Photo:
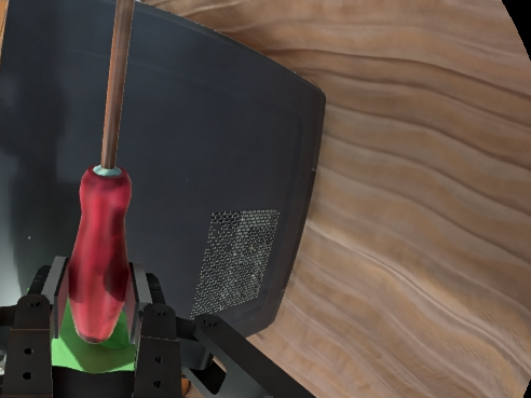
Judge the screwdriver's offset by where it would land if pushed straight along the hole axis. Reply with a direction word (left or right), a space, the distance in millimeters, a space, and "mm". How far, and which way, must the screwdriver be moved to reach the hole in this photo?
right 11.8 mm

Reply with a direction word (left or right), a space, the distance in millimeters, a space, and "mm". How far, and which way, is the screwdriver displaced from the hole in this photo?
left 11.8 mm

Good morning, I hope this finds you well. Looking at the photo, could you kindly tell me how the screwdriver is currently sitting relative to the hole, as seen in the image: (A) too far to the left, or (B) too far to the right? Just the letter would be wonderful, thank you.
A

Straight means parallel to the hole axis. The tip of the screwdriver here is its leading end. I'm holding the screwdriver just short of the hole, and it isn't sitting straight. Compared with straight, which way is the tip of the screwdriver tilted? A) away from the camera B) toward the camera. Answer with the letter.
A

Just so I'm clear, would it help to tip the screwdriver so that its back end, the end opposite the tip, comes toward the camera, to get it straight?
No

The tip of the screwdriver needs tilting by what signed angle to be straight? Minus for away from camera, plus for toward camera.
+14°

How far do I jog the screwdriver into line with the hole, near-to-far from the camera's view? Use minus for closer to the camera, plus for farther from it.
+8.5 mm
